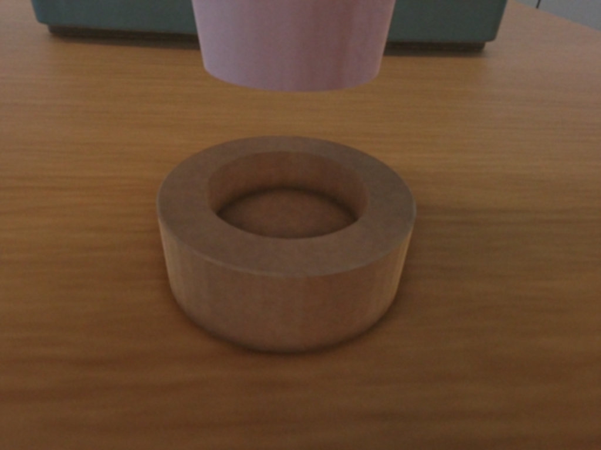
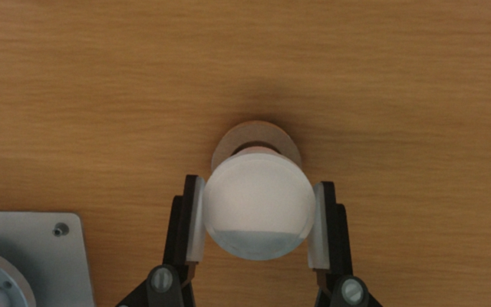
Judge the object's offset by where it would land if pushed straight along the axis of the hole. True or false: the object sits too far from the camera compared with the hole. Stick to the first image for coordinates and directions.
True
